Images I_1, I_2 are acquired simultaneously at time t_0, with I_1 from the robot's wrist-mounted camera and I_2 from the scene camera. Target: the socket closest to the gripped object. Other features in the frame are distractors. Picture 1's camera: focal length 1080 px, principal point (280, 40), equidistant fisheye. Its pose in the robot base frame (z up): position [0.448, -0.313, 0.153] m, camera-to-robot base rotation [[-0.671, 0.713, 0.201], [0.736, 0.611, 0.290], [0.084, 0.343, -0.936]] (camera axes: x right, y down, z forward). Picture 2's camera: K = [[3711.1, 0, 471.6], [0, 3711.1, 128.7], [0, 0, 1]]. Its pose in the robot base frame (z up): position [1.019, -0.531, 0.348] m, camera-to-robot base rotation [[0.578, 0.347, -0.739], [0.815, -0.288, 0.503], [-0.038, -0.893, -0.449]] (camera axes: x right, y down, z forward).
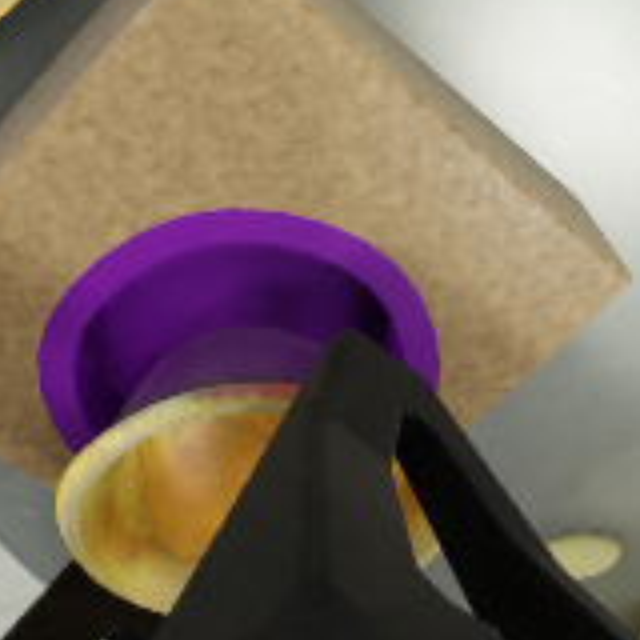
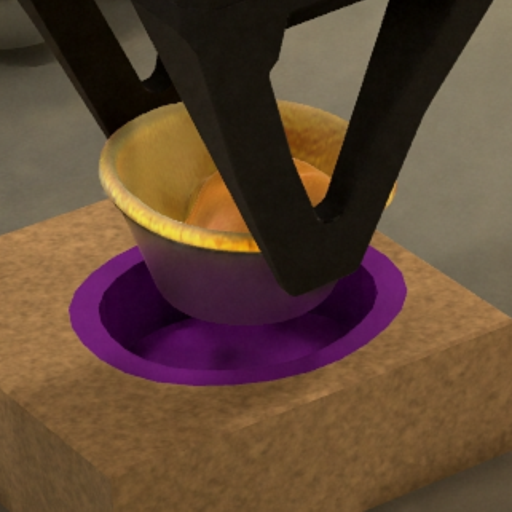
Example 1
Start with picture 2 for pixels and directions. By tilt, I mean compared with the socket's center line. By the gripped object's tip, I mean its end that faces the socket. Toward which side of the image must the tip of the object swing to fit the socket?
Right
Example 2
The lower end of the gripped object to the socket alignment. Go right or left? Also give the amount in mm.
1.4 mm left
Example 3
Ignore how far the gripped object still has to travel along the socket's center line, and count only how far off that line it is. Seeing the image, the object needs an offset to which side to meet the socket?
The left
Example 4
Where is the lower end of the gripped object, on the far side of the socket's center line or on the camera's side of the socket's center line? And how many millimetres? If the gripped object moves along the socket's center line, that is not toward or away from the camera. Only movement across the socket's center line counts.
0.3 mm to the far side
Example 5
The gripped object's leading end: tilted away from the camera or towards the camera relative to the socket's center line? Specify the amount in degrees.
1.5 degrees away
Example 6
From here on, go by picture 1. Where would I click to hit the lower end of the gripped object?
(247, 402)
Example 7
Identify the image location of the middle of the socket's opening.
(241, 384)
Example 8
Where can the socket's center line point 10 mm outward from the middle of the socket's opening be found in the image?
(245, 428)
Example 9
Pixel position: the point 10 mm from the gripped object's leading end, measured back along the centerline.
(252, 452)
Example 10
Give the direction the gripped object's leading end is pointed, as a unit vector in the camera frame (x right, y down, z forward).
[-0.09, -0.43, 0.90]
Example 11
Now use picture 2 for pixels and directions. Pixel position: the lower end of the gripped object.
(244, 285)
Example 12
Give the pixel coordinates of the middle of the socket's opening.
(238, 300)
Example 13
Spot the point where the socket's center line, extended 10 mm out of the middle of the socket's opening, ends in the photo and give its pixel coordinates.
(234, 251)
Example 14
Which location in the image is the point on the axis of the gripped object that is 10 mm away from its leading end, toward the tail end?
(246, 236)
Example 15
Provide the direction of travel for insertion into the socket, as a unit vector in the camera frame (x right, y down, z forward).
[0.04, 0.89, 0.45]
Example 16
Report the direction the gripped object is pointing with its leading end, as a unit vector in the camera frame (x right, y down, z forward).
[-0.05, 0.88, 0.46]
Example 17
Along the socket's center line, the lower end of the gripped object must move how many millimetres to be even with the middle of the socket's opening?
2.8 mm
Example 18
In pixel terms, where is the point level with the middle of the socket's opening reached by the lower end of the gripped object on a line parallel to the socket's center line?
(245, 299)
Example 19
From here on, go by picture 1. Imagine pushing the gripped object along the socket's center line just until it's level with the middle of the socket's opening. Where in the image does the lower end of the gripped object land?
(246, 390)
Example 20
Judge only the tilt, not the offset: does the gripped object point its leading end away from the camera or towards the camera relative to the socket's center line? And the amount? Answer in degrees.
5.4 degrees towards
